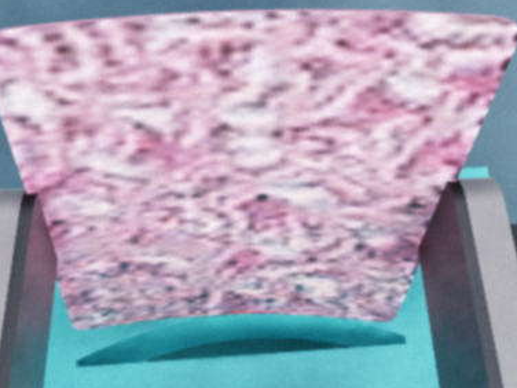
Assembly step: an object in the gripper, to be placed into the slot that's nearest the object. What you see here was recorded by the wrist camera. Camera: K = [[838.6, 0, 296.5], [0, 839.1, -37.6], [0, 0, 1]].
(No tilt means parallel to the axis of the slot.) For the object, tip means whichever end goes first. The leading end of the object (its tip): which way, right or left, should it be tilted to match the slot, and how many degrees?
Right, 6°
